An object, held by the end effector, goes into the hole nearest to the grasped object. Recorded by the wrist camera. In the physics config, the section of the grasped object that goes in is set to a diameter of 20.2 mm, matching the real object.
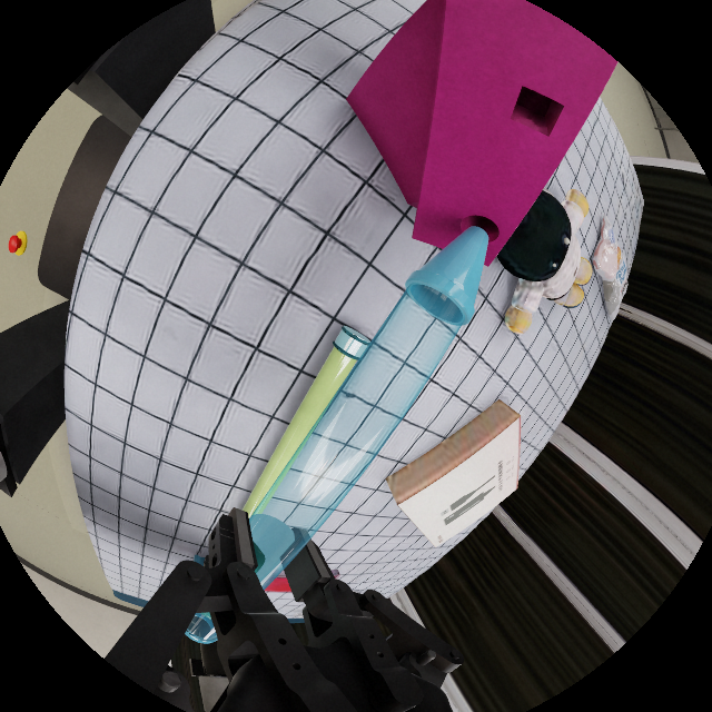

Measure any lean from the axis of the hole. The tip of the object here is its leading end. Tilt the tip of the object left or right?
Left
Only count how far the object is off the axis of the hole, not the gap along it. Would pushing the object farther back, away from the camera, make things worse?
No
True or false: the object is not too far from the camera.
True
